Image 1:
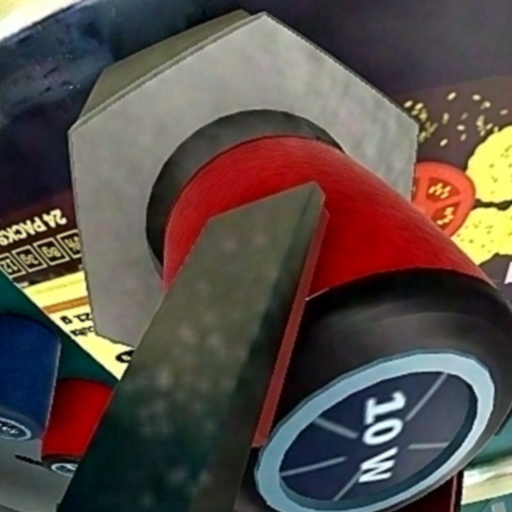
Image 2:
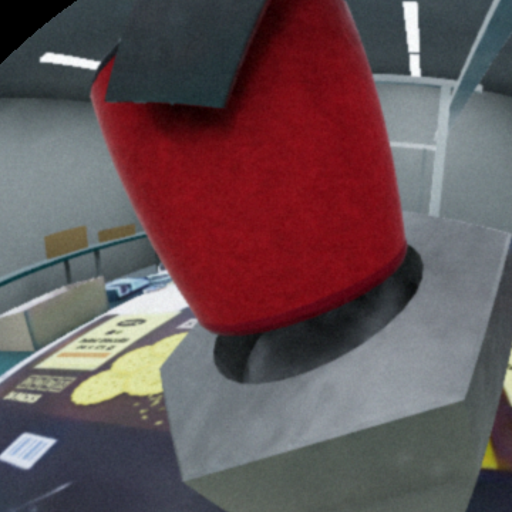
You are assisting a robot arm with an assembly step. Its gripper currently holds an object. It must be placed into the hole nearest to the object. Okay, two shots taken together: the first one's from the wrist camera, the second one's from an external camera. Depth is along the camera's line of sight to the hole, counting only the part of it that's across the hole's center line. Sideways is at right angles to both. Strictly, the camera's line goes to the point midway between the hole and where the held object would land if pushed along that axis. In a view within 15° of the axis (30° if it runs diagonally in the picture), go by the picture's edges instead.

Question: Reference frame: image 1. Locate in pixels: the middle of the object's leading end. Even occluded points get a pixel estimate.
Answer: [275, 240]
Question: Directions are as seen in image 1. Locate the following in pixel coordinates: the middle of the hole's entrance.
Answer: [260, 222]
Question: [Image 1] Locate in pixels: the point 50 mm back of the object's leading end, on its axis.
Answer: [321, 331]
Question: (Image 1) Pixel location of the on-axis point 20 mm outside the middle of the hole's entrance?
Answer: [279, 242]
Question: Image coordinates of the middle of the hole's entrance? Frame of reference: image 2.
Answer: [308, 296]
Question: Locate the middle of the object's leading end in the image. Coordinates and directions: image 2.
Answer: [299, 273]
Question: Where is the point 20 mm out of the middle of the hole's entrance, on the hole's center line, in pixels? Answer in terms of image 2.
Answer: [281, 247]
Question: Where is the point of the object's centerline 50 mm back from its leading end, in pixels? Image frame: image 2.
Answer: [248, 135]
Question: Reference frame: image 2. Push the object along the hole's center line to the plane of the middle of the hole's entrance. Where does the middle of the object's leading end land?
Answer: [308, 289]
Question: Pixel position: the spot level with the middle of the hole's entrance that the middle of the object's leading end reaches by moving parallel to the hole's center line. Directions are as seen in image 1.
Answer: [268, 233]
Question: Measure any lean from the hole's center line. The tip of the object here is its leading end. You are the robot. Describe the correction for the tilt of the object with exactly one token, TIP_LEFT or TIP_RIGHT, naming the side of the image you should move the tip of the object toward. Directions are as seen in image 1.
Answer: TIP_LEFT
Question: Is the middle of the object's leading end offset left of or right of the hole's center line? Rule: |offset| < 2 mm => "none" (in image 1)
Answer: Right
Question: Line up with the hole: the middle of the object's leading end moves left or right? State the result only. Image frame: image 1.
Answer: Left
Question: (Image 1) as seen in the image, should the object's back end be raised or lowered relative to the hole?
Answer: it should be raised.
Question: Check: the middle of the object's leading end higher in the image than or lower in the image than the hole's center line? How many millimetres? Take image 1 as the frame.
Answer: Lower, 4 mm
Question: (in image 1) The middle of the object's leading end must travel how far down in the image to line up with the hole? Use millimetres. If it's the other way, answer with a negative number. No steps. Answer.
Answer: -4
